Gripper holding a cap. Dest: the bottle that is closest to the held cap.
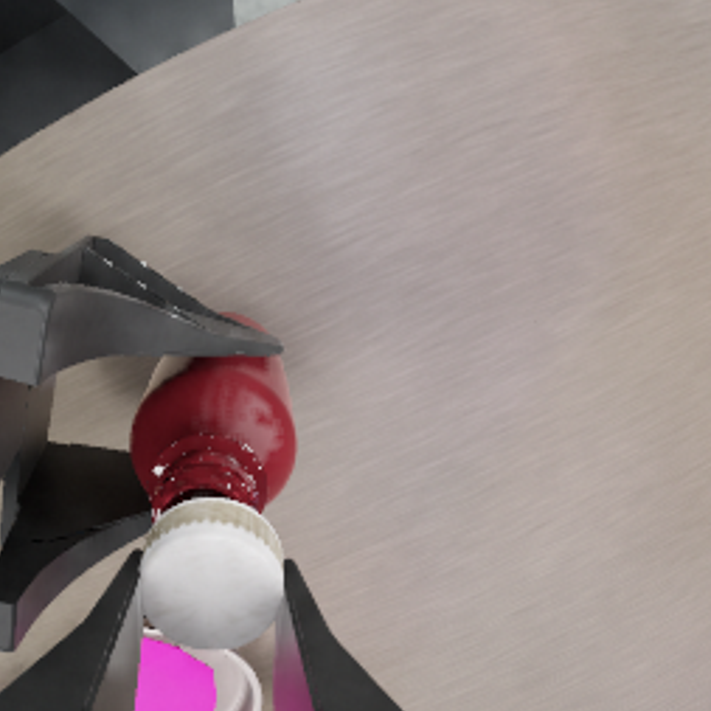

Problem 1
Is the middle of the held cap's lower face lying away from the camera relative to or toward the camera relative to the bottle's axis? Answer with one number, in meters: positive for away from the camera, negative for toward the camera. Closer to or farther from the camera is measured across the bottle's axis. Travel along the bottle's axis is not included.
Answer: -0.0044

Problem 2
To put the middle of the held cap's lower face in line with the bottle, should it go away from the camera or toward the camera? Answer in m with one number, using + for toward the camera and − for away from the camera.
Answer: -0.0044

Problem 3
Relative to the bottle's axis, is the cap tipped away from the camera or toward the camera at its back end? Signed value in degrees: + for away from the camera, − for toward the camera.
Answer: -1
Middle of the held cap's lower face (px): (213, 558)
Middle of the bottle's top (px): (202, 526)
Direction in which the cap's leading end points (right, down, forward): [0.00, -0.33, 0.94]
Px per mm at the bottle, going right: 4.0
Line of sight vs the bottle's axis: 31°
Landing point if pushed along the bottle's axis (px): (217, 512)
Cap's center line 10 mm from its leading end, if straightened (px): (210, 585)
